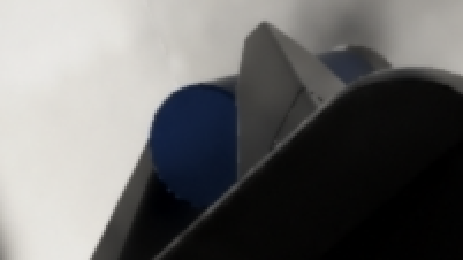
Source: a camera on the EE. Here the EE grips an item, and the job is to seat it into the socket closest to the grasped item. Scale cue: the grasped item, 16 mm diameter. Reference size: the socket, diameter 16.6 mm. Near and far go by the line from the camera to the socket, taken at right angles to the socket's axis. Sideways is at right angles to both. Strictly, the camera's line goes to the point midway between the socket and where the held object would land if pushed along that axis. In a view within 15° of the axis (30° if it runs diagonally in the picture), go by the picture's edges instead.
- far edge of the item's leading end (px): (303,119)

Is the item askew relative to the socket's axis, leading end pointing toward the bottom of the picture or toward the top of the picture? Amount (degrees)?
down, 4 degrees
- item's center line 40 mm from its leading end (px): (235,135)
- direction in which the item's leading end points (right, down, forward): [0.36, -0.11, 0.93]
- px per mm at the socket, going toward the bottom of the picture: 6.0
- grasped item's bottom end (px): (341,97)

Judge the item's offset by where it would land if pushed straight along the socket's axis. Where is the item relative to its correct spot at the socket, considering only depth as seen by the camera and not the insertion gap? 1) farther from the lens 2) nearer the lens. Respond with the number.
1

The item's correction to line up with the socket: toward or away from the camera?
Toward
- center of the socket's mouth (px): (353,94)
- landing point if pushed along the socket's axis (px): (343,96)
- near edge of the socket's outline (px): (395,71)
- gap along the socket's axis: 1 mm
